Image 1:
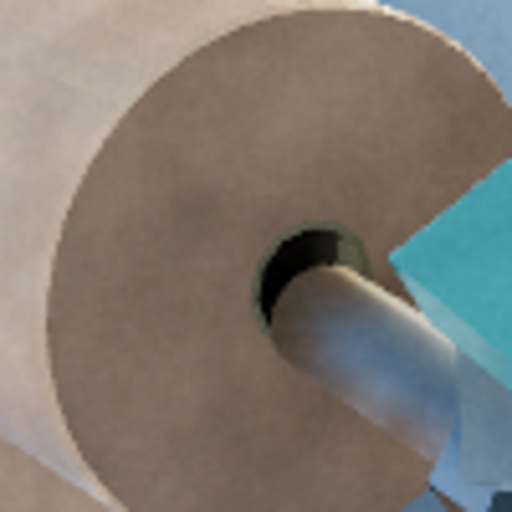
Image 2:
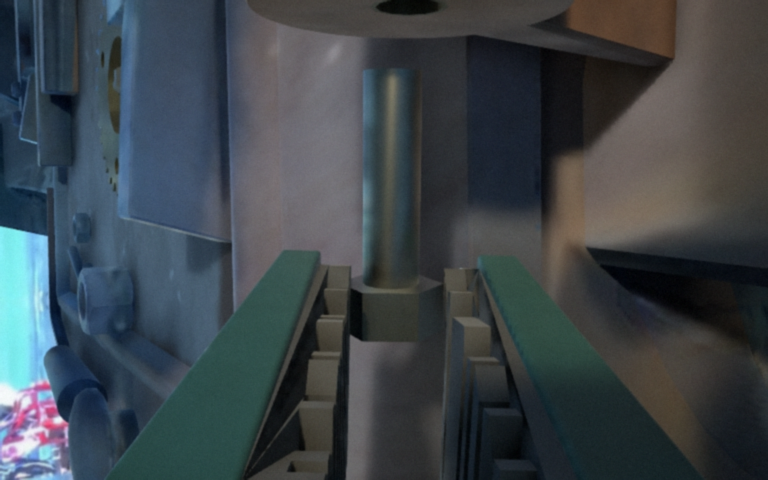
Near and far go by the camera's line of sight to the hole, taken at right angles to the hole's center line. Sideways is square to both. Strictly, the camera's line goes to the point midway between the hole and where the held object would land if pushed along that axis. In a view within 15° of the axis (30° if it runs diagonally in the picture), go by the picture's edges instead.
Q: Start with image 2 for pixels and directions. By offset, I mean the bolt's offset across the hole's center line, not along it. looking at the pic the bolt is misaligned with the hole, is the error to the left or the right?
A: to the left

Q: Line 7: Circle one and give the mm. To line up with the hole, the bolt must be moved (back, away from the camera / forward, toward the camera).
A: Forward, toward the camera, 2.2 mm

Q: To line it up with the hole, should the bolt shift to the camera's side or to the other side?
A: the camera's side

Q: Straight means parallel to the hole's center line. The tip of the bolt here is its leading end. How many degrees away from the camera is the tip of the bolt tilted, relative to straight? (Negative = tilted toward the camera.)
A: -4°

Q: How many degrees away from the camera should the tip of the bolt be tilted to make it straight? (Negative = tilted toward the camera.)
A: 4°
